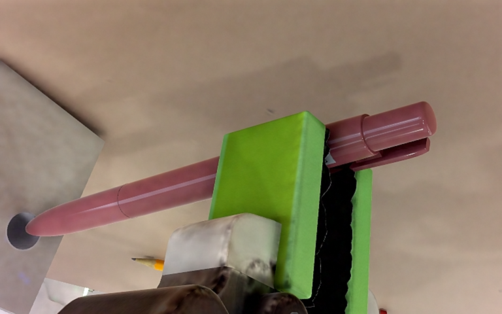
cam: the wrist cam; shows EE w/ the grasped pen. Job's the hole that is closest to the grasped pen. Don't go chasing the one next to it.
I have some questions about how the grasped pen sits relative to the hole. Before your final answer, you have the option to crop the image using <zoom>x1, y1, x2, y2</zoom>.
<zoom>0, 160, 130, 290</zoom>
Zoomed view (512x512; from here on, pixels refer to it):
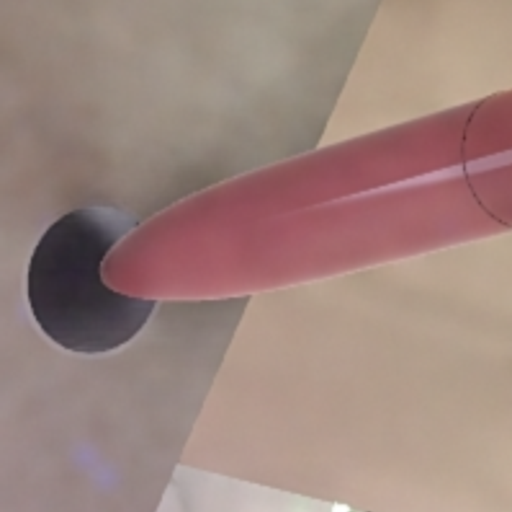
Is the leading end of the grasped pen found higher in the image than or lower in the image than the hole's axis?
Higher
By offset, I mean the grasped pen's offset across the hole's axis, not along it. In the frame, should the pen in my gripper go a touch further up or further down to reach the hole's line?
down
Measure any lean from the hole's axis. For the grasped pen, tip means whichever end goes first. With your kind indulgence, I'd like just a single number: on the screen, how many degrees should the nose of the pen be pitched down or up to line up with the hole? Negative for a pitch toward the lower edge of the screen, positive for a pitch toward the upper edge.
+8°
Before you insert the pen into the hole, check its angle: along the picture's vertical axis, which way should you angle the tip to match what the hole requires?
Up
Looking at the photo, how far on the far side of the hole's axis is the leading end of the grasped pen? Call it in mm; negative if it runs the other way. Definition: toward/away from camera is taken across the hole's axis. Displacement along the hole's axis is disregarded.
+1.4
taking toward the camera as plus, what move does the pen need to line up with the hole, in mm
+1.4 mm
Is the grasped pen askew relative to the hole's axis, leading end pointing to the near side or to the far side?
Far side
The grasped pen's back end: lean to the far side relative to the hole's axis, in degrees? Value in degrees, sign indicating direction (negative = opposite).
-3
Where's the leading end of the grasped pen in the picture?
(115, 271)
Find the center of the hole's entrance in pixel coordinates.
(95, 279)
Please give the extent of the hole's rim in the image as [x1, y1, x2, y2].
[27, 206, 159, 352]
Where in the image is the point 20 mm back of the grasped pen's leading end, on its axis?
(245, 235)
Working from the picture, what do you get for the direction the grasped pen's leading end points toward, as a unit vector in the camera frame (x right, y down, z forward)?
[-0.78, 0.23, 0.59]
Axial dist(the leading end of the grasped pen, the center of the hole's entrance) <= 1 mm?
Yes
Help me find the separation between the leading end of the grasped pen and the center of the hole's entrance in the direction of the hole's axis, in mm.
0.9
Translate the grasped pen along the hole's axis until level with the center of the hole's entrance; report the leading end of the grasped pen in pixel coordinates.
(110, 271)
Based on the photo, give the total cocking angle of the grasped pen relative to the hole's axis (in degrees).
8
